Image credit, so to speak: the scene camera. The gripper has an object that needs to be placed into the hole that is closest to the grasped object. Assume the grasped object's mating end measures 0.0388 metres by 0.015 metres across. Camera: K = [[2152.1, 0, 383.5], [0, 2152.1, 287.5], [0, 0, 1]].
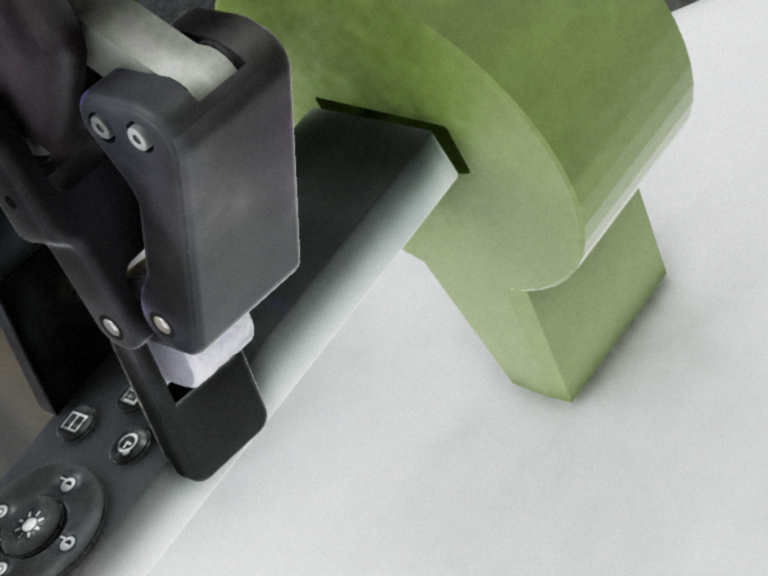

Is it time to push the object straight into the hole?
No. Turn the object 3 degrees clockwise, as seen from its rear end. Then slide it straight in.

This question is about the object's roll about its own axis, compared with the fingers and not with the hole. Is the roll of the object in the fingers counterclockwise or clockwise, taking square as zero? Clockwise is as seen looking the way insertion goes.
counterclockwise

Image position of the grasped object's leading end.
(386, 141)

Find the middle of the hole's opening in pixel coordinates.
(392, 137)

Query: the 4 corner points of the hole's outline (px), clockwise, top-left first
(313, 96), (445, 126), (474, 178), (343, 146)

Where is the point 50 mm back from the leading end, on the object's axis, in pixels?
(247, 313)

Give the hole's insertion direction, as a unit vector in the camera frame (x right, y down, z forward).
[0.58, -0.72, 0.38]

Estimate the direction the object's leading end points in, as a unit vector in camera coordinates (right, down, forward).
[0.58, -0.74, 0.36]

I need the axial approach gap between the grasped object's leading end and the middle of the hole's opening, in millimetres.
2 mm

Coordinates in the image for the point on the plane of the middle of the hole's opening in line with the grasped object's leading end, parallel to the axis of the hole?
(391, 135)
